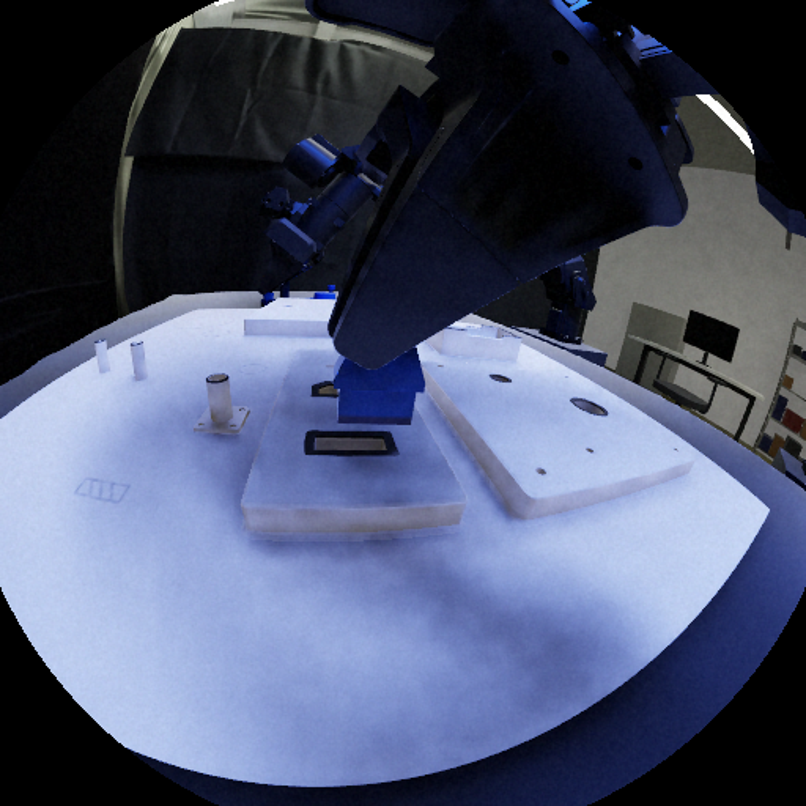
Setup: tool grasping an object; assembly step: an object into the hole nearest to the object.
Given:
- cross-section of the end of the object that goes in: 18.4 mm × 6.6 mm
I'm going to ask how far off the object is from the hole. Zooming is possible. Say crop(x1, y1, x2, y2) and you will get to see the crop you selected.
crop(270, 350, 450, 530)
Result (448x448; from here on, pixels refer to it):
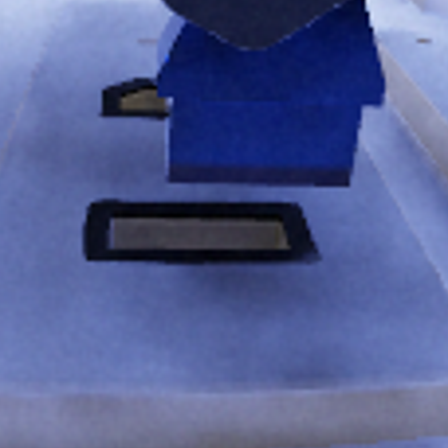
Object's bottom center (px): (256, 169)
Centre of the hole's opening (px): (198, 230)
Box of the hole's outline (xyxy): [106, 211, 292, 249]
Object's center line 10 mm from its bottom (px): (266, 79)
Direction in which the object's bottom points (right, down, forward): [-0.14, 0.91, 0.40]
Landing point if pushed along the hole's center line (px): (249, 237)
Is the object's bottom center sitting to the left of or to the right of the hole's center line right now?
Right
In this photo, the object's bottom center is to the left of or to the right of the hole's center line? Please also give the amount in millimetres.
5.6 mm right
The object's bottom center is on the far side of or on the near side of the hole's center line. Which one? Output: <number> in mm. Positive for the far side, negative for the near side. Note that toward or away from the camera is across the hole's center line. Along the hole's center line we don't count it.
-0.6
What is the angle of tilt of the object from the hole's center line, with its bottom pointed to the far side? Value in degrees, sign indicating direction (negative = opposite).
-1
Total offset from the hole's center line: 5.6 mm
